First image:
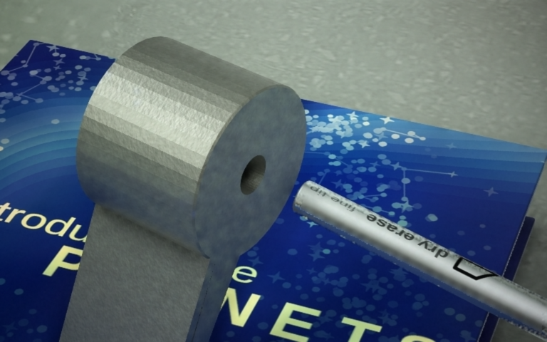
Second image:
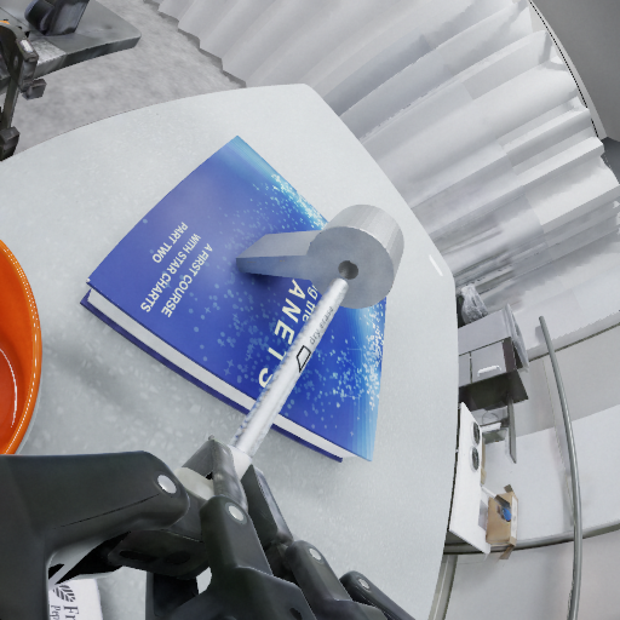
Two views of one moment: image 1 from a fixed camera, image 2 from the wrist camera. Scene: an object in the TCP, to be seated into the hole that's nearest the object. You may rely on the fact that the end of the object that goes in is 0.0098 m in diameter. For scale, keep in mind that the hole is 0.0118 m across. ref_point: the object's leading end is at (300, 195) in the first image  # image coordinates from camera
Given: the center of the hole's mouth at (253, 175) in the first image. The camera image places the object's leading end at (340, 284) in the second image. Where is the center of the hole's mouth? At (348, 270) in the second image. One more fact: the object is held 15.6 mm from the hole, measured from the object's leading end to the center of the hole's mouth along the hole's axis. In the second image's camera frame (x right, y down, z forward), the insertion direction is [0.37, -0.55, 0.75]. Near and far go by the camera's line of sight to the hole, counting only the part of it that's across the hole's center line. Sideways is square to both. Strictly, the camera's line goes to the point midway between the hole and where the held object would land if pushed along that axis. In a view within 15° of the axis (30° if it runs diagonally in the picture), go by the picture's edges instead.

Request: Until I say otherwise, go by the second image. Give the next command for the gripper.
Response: Swing the object's rear end 9° towards the camera, pivoting on its leading end. Then push it straight in.

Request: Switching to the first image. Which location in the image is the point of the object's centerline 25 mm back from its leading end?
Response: (380, 236)

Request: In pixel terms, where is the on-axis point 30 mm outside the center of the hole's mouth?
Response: (343, 215)

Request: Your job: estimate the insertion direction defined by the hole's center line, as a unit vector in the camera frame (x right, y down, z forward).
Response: [-0.81, -0.36, 0.46]

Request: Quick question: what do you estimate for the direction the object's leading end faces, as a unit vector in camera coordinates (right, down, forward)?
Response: [-0.84, -0.42, 0.33]

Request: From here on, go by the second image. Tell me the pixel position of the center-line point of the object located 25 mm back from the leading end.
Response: (321, 316)

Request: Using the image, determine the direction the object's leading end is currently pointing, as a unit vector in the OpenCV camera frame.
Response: [0.42, -0.65, 0.64]

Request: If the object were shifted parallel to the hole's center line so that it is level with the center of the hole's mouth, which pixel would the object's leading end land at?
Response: (348, 271)

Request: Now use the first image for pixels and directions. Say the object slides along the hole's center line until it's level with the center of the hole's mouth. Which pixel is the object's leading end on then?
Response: (254, 174)

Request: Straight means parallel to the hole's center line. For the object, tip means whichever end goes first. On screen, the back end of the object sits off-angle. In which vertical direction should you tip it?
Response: Up

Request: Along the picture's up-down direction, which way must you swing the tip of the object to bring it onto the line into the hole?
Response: Downward
